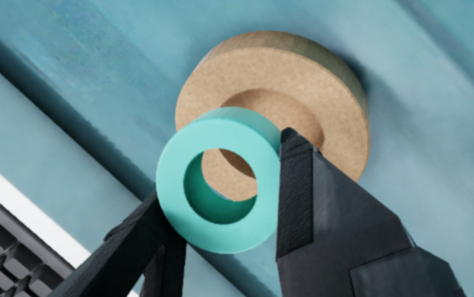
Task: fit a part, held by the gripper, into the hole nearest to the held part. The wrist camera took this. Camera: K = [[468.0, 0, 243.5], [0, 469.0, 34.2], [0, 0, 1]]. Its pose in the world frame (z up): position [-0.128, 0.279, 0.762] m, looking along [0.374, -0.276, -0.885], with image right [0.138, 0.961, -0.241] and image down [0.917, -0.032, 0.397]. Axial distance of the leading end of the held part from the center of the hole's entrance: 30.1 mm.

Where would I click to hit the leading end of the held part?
[234, 167]
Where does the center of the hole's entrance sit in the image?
[267, 137]
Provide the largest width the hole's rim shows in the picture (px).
114 px
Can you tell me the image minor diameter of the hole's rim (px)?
91 px
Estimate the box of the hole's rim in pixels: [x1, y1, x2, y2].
[213, 88, 324, 182]
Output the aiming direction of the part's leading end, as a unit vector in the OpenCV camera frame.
[0.22, -0.04, 0.98]
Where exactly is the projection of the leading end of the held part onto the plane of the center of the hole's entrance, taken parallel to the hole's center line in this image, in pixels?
[253, 119]
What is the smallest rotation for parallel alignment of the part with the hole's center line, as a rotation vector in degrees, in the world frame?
[4, 21, 0]
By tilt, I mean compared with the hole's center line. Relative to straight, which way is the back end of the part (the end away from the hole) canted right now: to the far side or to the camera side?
Camera side
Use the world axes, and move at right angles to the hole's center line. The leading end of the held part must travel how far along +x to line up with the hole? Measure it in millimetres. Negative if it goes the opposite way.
8.8
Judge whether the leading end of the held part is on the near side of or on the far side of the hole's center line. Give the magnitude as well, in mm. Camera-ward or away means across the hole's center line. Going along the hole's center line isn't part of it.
Near side, 6.1 mm
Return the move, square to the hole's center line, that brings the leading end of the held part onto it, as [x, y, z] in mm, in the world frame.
[8.8, 4.9, 0.0]
